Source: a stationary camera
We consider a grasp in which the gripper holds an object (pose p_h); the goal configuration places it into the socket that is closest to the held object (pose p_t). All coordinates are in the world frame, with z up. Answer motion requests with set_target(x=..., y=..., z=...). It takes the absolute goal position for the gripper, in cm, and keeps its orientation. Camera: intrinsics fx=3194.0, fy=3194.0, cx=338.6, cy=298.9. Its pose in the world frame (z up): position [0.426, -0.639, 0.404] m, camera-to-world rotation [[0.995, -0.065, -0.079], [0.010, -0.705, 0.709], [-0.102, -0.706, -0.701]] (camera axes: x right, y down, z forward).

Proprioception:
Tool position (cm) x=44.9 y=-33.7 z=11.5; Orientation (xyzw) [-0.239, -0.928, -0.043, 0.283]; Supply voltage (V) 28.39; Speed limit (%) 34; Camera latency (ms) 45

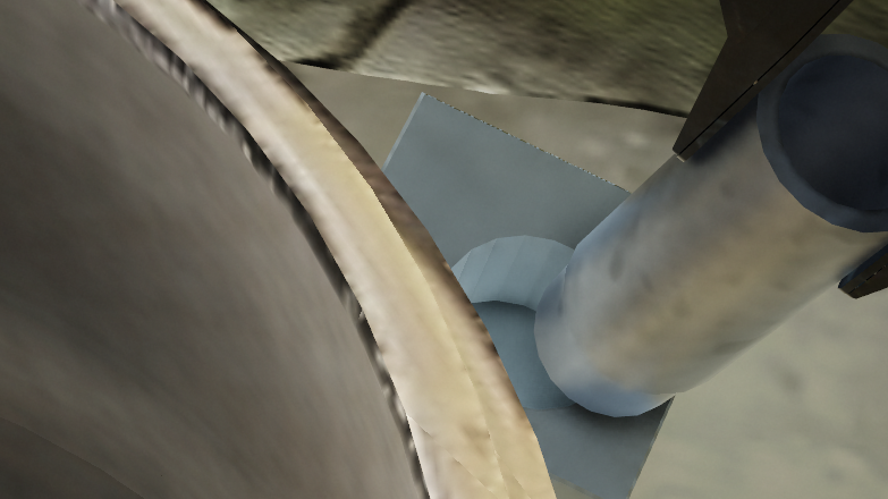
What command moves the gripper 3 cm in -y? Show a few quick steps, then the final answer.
Now at x=44.9 y=-33.7 z=11.5
Move by x=0.0 y=-3.0 z=0.0
x: 44.9 + 0.0 = 44.9
y: -33.7 - 3.0 = -36.7
z: 11.5 + 0.0 = 11.5
So: set_target(x=44.9, y=-36.7, z=11.5)
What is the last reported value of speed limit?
34%
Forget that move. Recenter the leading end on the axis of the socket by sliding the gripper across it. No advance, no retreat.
set_target(x=43.9, y=-33.4, z=11.9)
